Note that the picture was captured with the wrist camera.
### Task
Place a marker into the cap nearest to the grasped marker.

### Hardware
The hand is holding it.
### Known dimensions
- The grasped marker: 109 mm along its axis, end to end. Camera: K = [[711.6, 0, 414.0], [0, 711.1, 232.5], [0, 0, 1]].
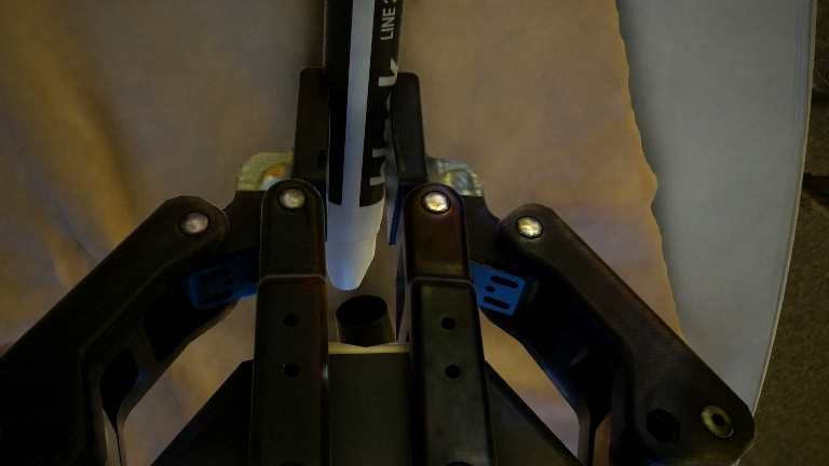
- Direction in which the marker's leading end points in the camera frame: [-0.11, 0.85, 0.52]
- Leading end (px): (345, 281)
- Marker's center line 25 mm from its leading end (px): (351, 202)
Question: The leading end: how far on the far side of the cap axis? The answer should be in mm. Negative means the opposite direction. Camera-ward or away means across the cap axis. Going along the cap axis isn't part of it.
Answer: -5.5
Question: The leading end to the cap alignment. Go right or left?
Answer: Right
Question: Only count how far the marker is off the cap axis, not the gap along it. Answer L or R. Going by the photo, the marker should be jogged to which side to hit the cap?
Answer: R
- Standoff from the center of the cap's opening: 14.7 mm
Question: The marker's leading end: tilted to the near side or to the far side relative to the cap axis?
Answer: Far side
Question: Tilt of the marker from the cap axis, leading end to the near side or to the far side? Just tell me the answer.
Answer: Far side
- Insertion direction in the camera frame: [0.12, 0.85, 0.51]
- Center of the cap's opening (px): (361, 310)
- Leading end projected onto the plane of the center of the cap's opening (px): (354, 323)
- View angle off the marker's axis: 54.3 deg
